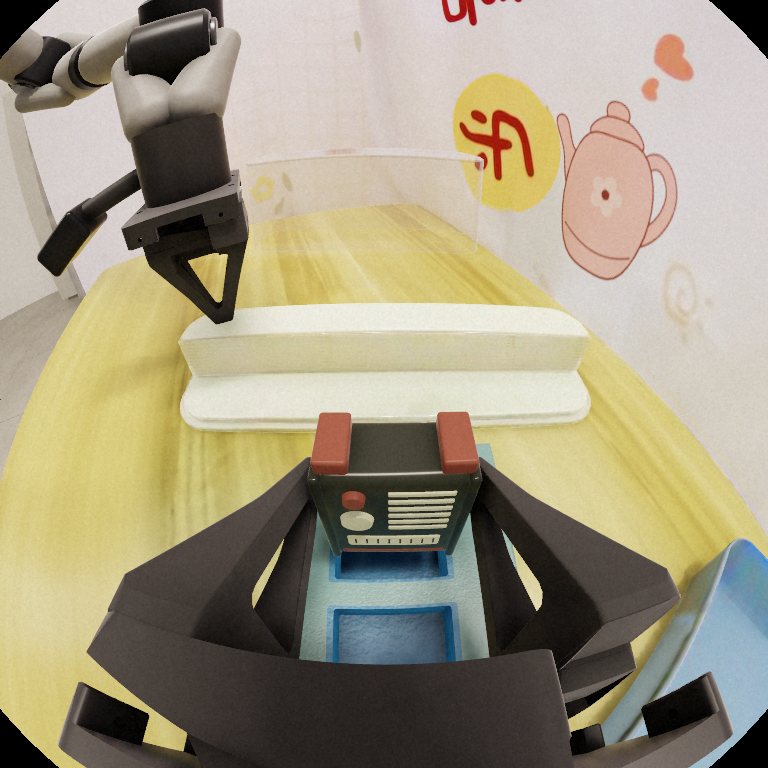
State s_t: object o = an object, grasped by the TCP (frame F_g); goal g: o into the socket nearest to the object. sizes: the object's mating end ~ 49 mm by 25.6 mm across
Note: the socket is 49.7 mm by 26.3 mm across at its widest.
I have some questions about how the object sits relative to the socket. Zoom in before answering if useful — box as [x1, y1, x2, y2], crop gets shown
[250, 400, 480, 630]
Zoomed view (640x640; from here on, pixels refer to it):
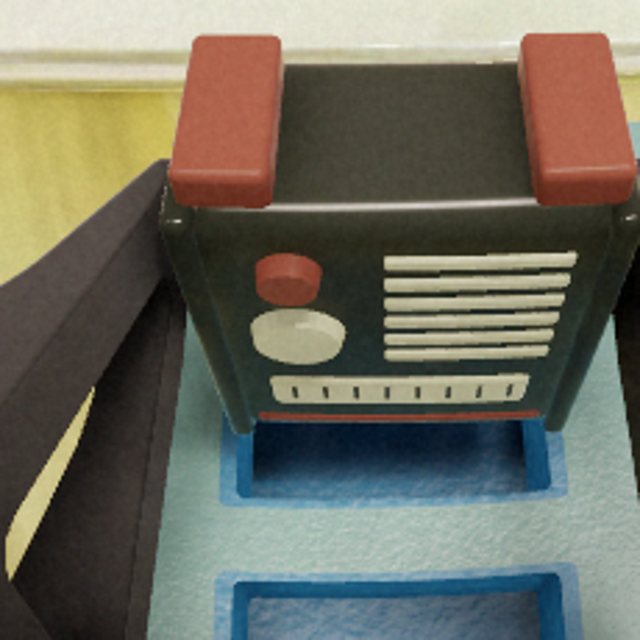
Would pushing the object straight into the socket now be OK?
No. Swing the object's top 4° towards the camera, pivoting on its lower end. Move the object 5 mm towards the camera. Then guide it straight in.
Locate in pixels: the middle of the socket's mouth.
(392, 422)
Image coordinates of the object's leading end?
(397, 367)
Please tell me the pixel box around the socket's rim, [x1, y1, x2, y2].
[235, 343, 551, 498]
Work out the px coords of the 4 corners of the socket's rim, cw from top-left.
(242, 349), (536, 343), (551, 490), (235, 498)
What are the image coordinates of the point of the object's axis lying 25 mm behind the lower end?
(399, 289)
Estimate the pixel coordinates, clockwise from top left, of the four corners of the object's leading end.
(247, 296), (546, 294), (561, 435), (235, 437)
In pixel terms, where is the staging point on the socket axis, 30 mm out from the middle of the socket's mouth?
(397, 357)
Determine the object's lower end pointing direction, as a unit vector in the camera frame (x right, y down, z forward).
[0.01, 0.76, 0.65]
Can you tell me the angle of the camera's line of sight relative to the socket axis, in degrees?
18°
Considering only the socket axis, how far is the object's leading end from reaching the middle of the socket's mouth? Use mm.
12 mm
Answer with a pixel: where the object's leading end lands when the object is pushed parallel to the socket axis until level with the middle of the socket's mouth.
(395, 392)
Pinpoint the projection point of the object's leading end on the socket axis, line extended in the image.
(394, 399)
